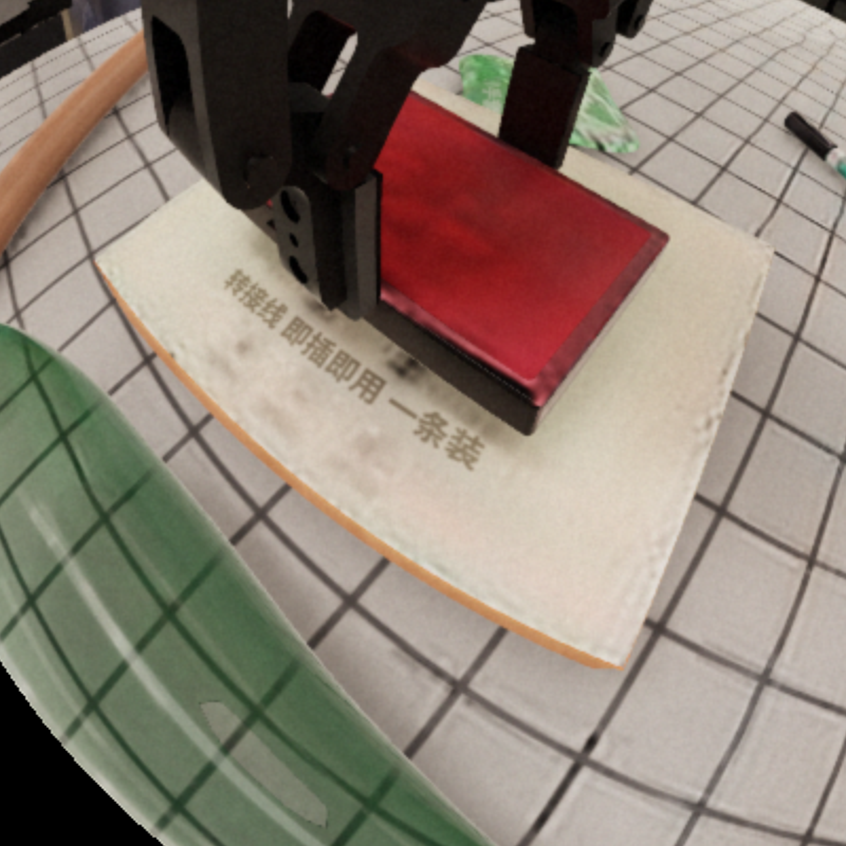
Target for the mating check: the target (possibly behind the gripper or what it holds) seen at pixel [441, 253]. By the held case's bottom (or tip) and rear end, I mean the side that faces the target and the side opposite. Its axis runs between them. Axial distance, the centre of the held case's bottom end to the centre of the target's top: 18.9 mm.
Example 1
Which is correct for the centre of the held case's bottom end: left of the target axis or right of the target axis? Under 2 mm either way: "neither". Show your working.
Bottom at (425, 226), target at (441, 253)
Gap along the axis ≈ 18.9 mm
Pushed straight on, it lands at (425, 270)
Its miss has a component of 16.1 px left
Scale that way ≈ 3.09 px/mm
Offset = 16.1 / 3.09 = 5.2 mm
Answer: Left
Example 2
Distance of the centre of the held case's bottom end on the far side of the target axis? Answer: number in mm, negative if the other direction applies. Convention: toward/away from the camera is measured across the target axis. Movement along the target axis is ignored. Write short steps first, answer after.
Bottom at (425, 226), target at (441, 253)
Gap along the axis ≈ 18.9 mm
Pushed straight on, it lands at (425, 270)
Its miss has a component of 17.1 px closer to the camera
Scale that way ≈ 2.35 px/mm
Offset = 17.1 / 2.35 = 7.3 mm
Answer: -7.3
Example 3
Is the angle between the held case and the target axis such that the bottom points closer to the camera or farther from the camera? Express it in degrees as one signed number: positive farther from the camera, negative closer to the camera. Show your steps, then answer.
Bottom at (425, 226)
10 mm back along its center line: (427, 198)
If it were straight, that would be at (425, 199)
The difference has a component of 1.1 px farther from the camera
At about 2.42 px/mm, that's 1.1 / 2.42 = 0.5 mm
Its rear end leans asin(0.5 / 10) = 3° that way, so its bottom points closer to the camera
Answer: -3
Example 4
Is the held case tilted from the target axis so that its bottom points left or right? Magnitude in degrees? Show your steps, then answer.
Bottom at (425, 226)
10 mm back along its center line: (427, 198)
If it were straight, that would be at (425, 199)
The difference has a component of 2.2 px right
At about 3.57 px/mm, that's 2.2 / 3.57 = 0.6 mm
Its rear end leans asin(0.6 / 10) = 3° that way, so its bottom points left
Answer: Left, 3 degrees
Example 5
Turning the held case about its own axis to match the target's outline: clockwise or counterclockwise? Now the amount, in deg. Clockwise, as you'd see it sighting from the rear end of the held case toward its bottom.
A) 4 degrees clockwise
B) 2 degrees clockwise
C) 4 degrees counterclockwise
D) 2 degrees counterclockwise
C
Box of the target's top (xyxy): [92, 64, 777, 673]
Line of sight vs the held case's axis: 49 degrees
